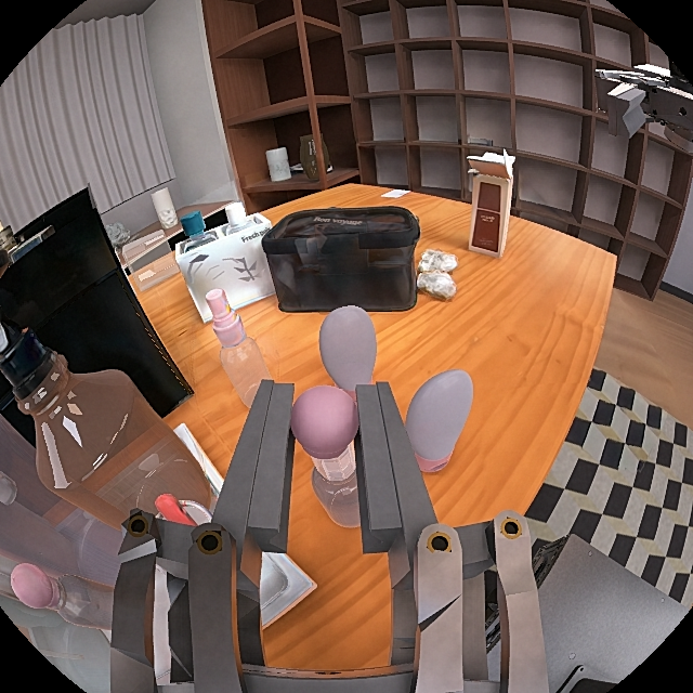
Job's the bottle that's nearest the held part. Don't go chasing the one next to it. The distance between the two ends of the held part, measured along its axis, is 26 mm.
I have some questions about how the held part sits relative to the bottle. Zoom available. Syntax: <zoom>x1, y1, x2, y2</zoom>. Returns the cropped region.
<zoom>260, 360, 380, 480</zoom>
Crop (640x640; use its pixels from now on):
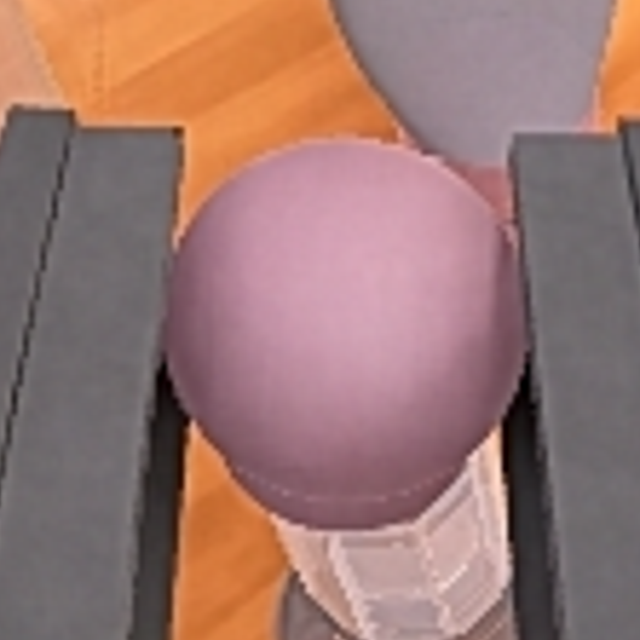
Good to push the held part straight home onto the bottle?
Not yet. Tilt the held part's rear end 11° to the left, pivoting on its lower end. Move the held part 2 mm to the right. Then push it straight on.
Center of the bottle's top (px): (371, 439)
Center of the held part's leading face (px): (343, 424)
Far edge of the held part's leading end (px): (311, 326)
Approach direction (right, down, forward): [0.11, 0.73, 0.67]
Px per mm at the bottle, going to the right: 13.1
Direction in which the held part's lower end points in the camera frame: [-0.06, 0.78, 0.62]
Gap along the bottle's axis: 3 mm
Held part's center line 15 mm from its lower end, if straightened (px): (306, 314)
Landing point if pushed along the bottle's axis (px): (349, 441)
